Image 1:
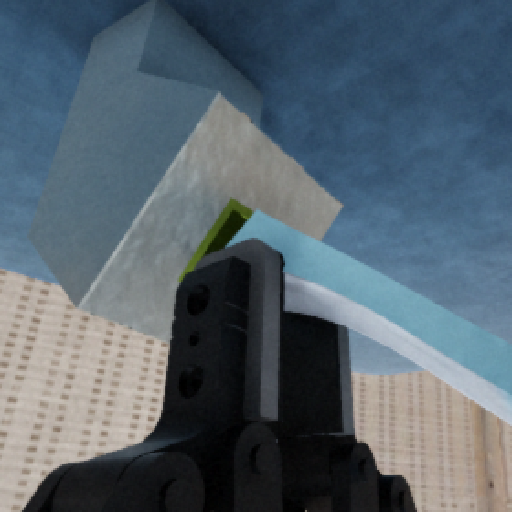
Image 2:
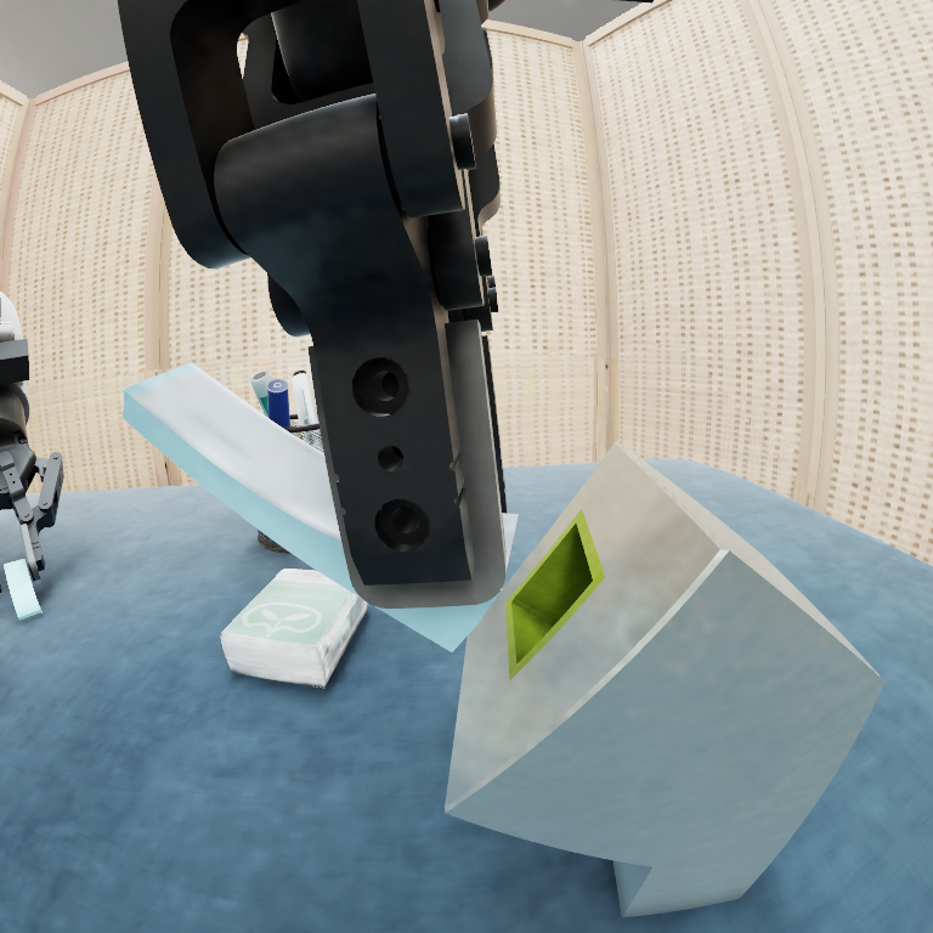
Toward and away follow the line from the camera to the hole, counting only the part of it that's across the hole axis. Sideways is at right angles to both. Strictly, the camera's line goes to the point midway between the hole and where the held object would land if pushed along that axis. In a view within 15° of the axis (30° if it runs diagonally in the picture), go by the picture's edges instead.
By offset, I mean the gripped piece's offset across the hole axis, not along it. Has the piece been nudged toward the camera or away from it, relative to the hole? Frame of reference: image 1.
Toward it
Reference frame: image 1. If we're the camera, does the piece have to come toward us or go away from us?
away from us
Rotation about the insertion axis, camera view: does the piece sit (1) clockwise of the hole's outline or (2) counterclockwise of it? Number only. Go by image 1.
1
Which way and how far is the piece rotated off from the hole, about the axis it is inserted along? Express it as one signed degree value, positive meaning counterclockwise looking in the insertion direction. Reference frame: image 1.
-14°
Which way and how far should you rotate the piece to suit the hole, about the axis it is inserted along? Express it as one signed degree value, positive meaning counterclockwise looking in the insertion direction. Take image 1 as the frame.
+14°
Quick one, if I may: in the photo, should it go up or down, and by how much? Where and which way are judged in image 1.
Down, 2.3 mm
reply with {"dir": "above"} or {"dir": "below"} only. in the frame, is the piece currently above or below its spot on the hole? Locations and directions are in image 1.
{"dir": "above"}
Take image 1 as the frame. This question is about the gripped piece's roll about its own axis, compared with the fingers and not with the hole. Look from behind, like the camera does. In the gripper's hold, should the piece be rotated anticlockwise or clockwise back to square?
It should be rotated anticlockwise by 16 degrees.
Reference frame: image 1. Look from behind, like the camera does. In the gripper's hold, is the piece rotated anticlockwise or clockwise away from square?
It's rotated clockwise by 16 degrees.
